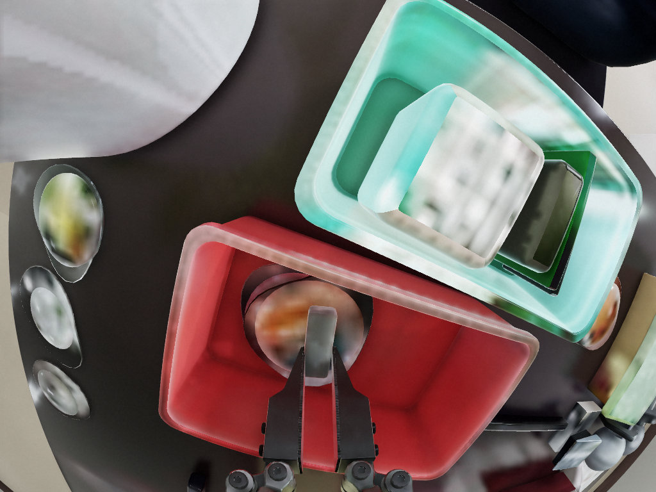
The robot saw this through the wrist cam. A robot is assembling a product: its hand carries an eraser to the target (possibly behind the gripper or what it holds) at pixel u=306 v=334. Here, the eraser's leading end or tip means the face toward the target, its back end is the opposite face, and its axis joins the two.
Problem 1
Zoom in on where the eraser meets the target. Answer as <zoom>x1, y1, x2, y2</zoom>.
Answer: <zoom>230, 240, 390, 400</zoom>
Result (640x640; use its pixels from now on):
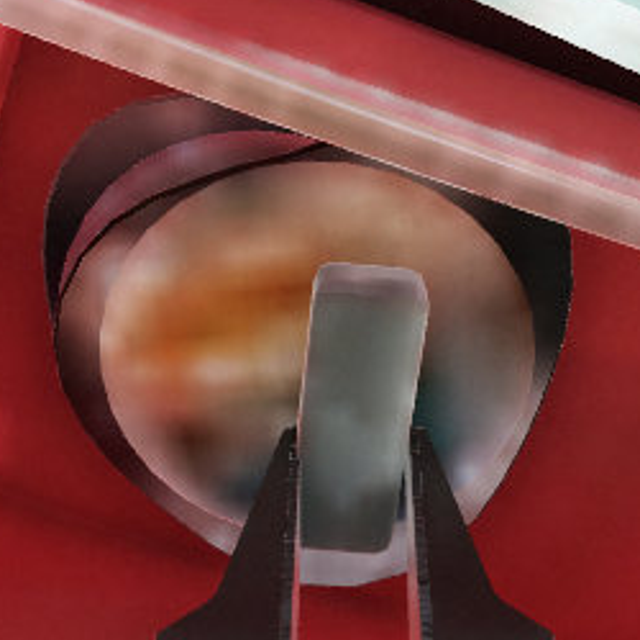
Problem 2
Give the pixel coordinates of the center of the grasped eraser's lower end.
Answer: (353,395)
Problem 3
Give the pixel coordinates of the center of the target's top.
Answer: (303,378)
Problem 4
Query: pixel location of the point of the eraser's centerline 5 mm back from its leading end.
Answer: (354,417)
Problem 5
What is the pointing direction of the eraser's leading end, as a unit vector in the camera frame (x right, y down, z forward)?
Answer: [-0.05, -0.22, 0.98]
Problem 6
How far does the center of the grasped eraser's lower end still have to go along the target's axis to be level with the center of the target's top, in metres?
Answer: 0.005 m
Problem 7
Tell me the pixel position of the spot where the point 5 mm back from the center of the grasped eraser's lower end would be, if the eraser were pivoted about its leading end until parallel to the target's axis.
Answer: (354,417)
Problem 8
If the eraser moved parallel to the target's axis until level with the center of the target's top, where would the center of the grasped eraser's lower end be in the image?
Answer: (352,374)
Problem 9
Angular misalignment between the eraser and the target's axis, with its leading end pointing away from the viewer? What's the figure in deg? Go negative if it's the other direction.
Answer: 1
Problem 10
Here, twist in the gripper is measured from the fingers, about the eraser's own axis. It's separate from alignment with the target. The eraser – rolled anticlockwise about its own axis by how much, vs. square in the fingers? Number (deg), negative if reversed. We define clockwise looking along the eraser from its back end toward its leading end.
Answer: -6
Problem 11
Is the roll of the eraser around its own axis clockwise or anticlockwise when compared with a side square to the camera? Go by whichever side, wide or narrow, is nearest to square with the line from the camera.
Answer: Clockwise
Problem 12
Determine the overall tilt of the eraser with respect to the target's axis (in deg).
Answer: 1
